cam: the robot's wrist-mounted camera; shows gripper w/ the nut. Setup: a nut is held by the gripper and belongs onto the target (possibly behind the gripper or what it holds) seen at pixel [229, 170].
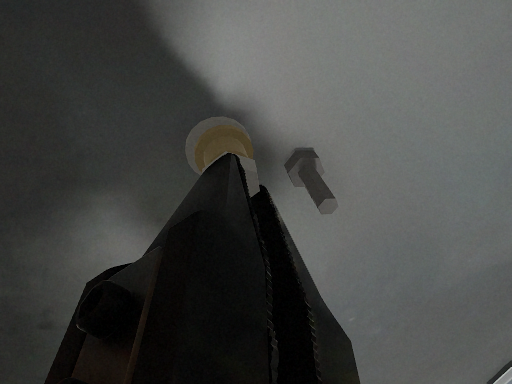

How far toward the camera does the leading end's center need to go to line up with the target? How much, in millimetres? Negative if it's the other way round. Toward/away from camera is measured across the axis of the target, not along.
0.4
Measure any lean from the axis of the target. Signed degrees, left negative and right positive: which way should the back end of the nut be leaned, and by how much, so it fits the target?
+8°
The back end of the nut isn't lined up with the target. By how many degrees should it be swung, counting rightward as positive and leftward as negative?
+8°
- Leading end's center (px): (231, 177)
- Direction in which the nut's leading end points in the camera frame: [-0.08, -0.57, 0.82]
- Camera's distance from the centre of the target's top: 8.5 cm
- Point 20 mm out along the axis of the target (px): (248, 226)
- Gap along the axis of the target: 2.1 mm
